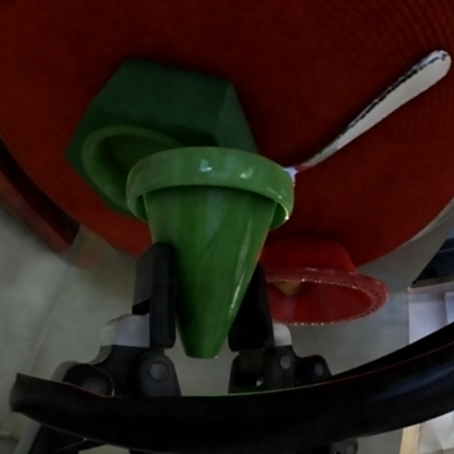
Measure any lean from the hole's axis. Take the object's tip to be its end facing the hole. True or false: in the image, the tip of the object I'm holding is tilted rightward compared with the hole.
False
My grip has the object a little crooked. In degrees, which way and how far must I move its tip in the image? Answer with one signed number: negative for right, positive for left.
-13°
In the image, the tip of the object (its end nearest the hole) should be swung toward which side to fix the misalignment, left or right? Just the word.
right
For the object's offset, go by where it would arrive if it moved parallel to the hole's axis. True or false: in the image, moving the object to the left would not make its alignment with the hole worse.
True
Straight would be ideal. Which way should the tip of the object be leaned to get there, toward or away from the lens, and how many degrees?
Away from the lens, 9°
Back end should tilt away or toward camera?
toward
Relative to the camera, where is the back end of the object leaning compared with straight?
Away from the camera
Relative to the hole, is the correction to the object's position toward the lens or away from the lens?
Away from the lens
